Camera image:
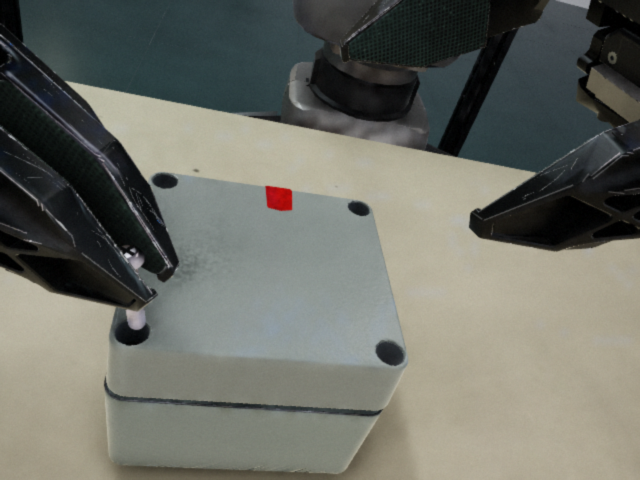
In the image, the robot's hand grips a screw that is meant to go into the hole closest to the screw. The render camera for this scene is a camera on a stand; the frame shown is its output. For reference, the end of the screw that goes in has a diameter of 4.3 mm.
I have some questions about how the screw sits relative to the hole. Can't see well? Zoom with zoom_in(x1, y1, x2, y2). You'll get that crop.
zoom_in(80, 250, 250, 420)
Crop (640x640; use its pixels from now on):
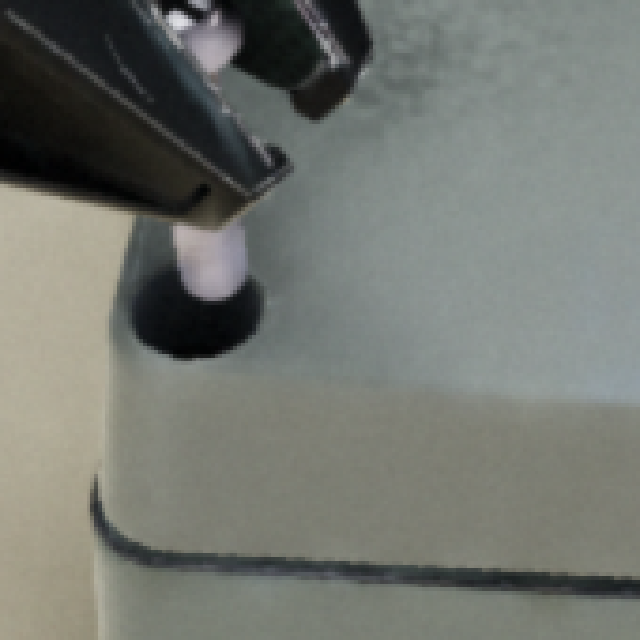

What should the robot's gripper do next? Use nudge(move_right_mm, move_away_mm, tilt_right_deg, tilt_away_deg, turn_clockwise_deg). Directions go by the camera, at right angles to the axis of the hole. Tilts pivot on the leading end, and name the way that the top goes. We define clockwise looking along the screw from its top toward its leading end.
nudge(-1.1, -1.4, 7, -4, 0)

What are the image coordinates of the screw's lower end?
x=216, y=282

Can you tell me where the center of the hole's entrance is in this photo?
x=196, y=305

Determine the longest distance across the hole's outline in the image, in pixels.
133 px

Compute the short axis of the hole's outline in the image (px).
99 px

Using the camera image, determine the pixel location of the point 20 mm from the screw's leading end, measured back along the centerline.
x=181, y=53

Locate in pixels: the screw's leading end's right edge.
x=250, y=278

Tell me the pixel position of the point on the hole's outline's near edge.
x=195, y=357

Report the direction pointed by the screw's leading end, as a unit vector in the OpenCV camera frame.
[-0.10, 0.78, 0.62]

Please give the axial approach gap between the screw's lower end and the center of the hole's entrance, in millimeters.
0.7 mm

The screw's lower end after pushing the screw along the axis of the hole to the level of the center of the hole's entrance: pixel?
x=215, y=289
